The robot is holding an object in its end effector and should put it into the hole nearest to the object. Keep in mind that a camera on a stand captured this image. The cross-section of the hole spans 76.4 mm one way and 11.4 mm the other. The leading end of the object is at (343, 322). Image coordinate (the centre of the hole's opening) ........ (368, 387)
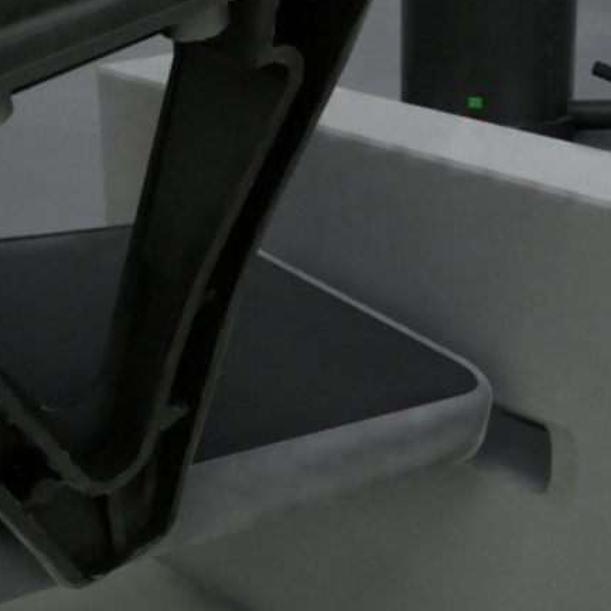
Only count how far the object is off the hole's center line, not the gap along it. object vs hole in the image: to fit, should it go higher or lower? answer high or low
low
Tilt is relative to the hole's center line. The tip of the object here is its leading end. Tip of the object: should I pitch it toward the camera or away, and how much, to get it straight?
Toward, 4°
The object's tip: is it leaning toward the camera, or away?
away
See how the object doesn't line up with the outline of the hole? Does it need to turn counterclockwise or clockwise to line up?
counterclockwise
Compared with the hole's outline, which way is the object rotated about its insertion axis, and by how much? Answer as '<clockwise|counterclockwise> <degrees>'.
clockwise 7
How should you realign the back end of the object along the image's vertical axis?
Tilt it down
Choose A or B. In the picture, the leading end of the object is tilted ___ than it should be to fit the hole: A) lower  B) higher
A
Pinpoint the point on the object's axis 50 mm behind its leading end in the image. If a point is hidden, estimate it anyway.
(76, 373)
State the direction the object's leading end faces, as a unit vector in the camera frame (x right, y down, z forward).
[0.67, -0.12, 0.74]
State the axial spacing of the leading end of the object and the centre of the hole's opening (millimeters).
1.6 mm
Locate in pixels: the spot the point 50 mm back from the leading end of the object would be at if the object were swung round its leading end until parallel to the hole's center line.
(72, 412)
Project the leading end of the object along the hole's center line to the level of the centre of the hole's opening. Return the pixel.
(350, 319)
